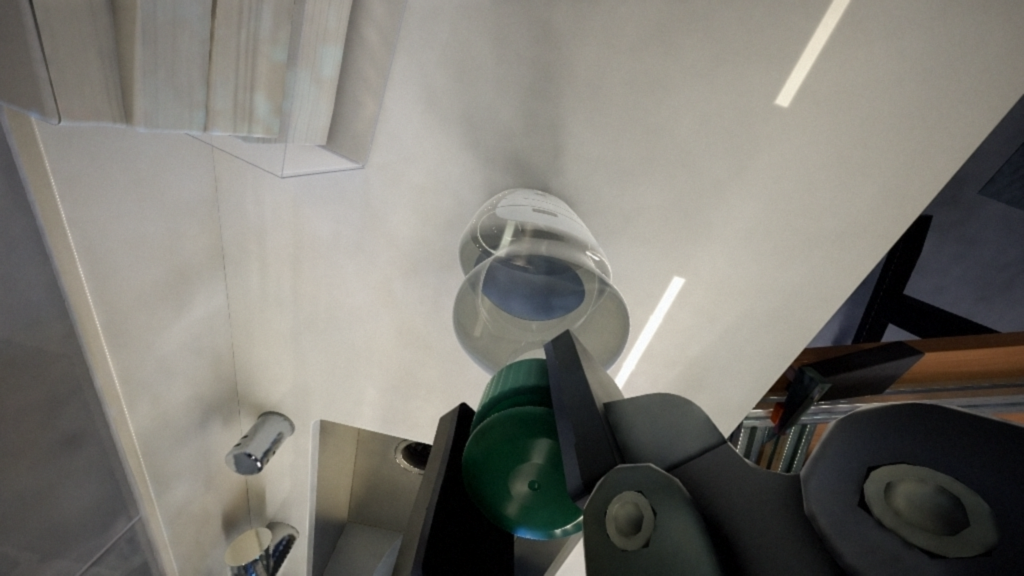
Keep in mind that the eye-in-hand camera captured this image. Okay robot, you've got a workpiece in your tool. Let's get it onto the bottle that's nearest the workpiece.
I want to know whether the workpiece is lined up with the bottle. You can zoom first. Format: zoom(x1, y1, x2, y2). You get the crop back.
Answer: zoom(370, 266, 680, 576)
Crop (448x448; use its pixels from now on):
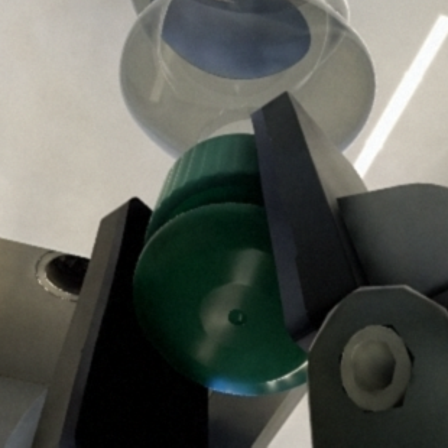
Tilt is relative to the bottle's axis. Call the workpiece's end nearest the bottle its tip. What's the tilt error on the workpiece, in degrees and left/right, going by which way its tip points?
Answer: 4° right
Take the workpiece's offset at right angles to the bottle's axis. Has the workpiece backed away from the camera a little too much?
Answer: No
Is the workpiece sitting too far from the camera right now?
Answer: No
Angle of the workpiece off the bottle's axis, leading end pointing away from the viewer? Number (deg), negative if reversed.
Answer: 13
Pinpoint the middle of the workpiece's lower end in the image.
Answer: x=244, y=212
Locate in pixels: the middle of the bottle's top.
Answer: x=252, y=152
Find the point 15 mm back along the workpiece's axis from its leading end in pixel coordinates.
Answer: x=239, y=276
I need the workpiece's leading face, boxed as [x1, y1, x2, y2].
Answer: [159, 132, 331, 285]
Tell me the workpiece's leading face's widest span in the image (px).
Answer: 173
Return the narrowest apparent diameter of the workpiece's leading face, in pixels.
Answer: 151
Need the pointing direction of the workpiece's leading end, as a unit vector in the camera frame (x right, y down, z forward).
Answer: [0.12, -0.22, 0.97]
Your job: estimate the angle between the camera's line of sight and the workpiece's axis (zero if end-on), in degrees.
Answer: 34
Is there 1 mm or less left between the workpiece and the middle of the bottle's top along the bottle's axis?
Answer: No
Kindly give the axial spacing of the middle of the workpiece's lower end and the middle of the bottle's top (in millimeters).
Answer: 17.4
